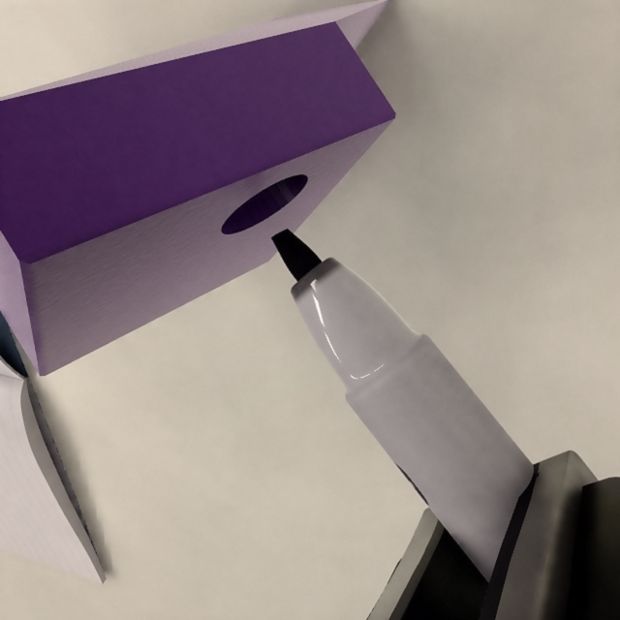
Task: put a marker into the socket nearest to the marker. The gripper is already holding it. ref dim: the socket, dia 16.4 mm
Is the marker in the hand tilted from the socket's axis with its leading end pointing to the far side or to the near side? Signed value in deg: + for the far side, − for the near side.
-1
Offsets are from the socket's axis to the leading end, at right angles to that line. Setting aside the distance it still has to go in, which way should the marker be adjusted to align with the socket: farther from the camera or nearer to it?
Farther
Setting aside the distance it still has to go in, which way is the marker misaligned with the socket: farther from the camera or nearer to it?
Nearer
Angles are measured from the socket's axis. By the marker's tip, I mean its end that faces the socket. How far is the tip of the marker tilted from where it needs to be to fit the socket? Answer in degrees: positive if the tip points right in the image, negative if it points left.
-6°
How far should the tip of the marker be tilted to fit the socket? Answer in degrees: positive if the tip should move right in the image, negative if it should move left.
+6°
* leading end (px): (276, 230)
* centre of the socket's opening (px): (265, 205)
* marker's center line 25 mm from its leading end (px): (376, 355)
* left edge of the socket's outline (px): (222, 233)
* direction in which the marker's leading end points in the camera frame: [-0.62, -0.78, 0.02]
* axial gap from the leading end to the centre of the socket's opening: 5 mm
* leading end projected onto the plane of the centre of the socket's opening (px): (260, 204)
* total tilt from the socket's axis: 6°
